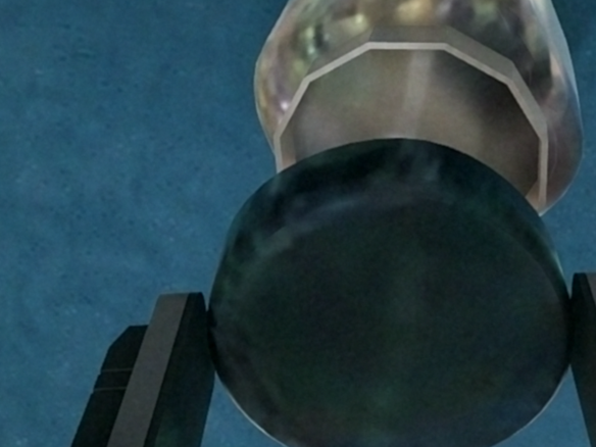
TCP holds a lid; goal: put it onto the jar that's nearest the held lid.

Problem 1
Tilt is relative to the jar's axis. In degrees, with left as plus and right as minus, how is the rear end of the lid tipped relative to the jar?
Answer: -8.0°
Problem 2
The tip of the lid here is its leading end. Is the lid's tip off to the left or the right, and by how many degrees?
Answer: The left, 8.0°
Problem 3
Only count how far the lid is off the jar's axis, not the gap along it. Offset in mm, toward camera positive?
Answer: -8.7 mm
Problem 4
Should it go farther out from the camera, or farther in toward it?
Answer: Farther in toward the camera, 8.7 mm.
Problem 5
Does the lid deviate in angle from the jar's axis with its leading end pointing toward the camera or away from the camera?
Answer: Toward
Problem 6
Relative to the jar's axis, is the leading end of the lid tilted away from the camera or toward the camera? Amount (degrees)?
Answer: 2.2 degrees toward
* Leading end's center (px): (395, 291)
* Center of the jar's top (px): (410, 171)
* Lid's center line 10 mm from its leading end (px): (396, 327)
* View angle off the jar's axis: 28.7 degrees
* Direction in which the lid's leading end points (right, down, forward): [-0.10, -0.48, 0.87]
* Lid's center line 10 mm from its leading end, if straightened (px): (389, 324)
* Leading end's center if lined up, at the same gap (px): (393, 252)
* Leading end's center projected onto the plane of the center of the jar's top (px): (412, 205)
